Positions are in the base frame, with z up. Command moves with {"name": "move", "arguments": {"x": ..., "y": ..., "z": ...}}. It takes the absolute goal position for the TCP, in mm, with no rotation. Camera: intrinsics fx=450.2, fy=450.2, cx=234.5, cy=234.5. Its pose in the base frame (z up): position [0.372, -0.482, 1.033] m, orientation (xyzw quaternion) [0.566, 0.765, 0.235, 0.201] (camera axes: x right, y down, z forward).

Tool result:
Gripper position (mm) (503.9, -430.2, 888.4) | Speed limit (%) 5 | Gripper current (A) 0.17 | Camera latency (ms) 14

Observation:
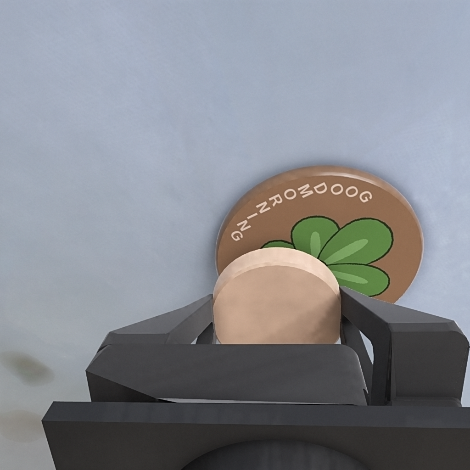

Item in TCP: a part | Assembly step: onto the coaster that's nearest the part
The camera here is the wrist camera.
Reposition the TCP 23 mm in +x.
{"name": "move", "arguments": {"x": 526.9, "y": -430.2, "z": 888.4}}
